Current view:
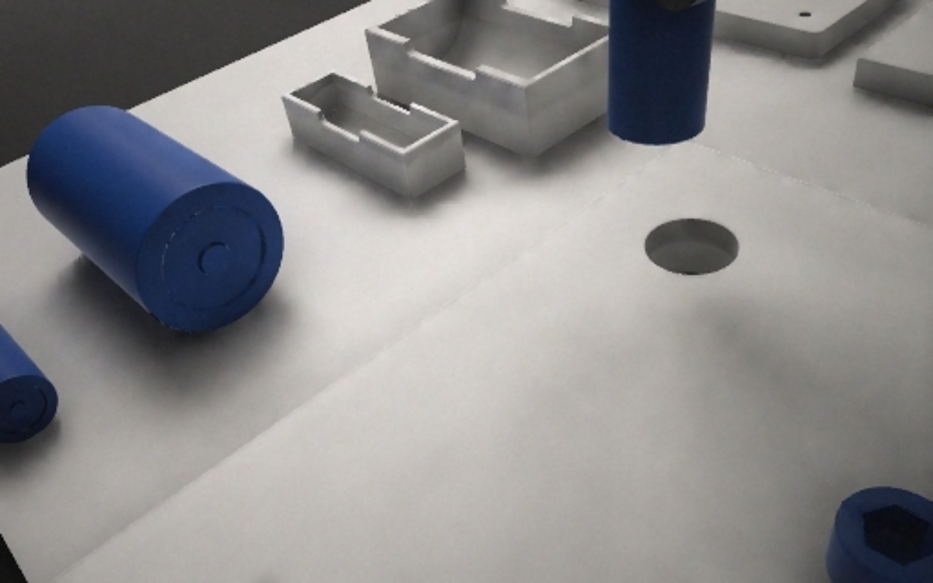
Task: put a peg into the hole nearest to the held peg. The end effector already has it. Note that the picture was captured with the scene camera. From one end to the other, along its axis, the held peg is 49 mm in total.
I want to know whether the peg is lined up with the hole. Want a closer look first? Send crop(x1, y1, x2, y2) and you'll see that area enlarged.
crop(400, 0, 800, 400)
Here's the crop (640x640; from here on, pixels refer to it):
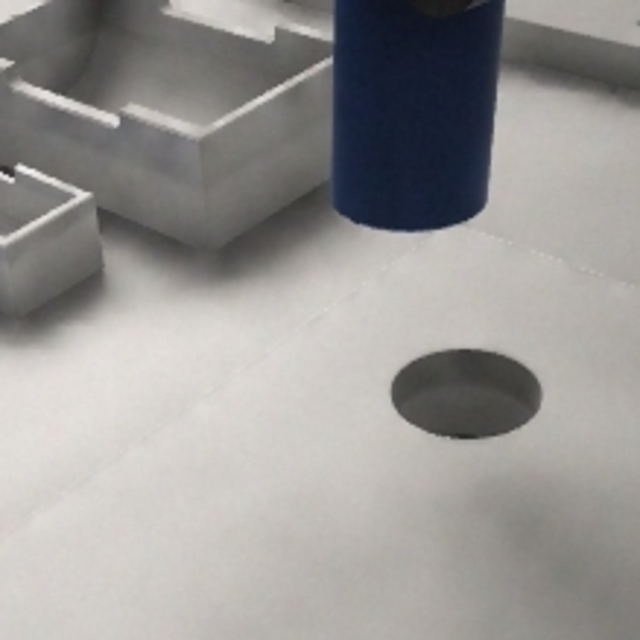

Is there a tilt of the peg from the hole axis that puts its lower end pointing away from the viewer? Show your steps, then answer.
Lower end at (407, 202)
10 mm back along its center line: (412, 111)
If it were straight, that would be at (409, 115)
The difference has a component of 5.4 px away from the viewer
At about 4.5 px/mm, that's 5.4 / 4.5 = 1.2 mm
Its top leans asin(1.2 / 10) = 7° that way, so its lower end points toward the viewer
Final answer: No
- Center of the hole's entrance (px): (465, 391)
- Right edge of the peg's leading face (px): (487, 203)
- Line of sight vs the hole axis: 52°
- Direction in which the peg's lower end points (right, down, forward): [0.08, 0.83, 0.56]
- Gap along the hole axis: 26.2 mm
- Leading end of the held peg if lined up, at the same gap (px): (476, 195)
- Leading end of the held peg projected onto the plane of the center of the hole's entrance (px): (404, 396)
